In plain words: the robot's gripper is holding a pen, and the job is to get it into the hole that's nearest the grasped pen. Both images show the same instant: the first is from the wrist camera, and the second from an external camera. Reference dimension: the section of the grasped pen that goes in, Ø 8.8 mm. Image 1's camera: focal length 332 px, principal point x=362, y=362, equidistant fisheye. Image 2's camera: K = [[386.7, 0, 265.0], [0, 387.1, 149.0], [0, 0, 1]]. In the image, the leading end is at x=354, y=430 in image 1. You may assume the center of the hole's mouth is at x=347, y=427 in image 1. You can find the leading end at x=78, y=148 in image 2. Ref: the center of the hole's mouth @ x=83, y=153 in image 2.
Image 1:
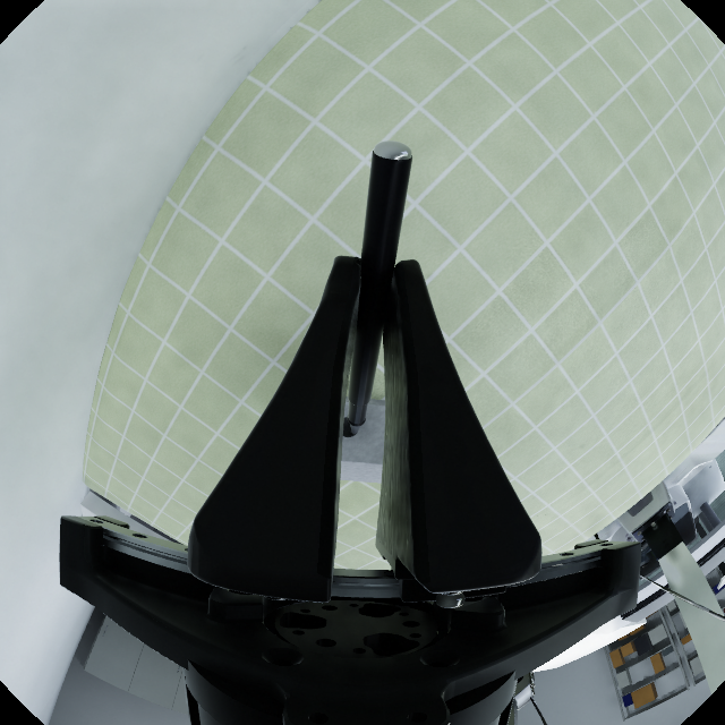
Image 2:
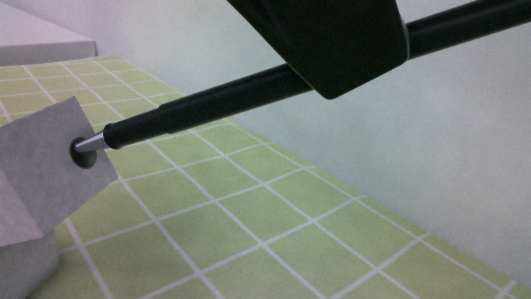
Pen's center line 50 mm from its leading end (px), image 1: x=361, y=378
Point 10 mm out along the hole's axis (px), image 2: x=105, y=146
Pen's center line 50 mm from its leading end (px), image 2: x=205, y=107
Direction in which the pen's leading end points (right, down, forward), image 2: [-0.91, 0.23, 0.36]
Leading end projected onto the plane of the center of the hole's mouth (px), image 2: x=72, y=149
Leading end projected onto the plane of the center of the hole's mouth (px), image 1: x=354, y=432
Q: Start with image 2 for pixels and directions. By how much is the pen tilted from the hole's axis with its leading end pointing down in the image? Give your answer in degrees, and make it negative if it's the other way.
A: 0
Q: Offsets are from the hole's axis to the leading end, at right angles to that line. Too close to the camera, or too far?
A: Too close.
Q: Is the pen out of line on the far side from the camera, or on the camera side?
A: On the camera side, 4.0 mm.
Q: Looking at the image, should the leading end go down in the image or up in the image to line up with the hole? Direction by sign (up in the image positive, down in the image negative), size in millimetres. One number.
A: -2.2
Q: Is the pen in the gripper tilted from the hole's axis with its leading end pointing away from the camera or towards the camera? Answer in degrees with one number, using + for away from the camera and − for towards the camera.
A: -1
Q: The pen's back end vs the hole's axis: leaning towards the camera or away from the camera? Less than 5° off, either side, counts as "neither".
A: neither
